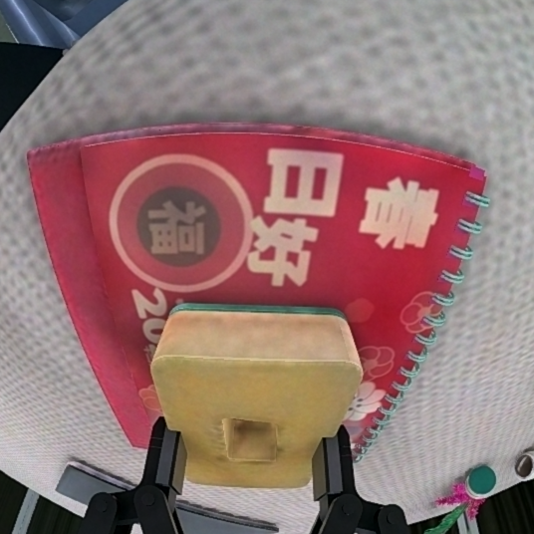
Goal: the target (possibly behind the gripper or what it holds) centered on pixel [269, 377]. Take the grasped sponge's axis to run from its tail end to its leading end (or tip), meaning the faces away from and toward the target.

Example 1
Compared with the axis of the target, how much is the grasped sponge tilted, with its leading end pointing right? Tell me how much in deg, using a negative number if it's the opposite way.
-1
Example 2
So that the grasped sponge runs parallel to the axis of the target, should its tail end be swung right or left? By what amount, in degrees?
Left, 1°
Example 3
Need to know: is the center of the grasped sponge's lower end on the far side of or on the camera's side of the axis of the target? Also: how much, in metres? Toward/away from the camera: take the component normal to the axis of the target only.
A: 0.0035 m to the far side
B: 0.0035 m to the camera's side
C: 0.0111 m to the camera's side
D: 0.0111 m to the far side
D
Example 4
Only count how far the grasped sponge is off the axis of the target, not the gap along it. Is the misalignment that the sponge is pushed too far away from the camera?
Yes
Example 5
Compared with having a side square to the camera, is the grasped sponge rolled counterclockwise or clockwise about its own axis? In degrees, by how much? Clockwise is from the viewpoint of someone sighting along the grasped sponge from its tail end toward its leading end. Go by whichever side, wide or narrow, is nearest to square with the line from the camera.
Clockwise, 1°
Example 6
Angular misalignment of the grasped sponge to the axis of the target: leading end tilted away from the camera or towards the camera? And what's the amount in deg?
0°
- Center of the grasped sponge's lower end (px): (251, 396)
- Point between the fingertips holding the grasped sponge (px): (251, 422)
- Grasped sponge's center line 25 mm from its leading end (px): (250, 441)
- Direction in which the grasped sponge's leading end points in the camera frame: [0.04, -0.62, 0.78]
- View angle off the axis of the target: 50°
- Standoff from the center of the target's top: 0.0034 m
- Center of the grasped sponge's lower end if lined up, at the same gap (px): (269, 382)
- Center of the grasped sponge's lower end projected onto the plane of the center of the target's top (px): (252, 391)
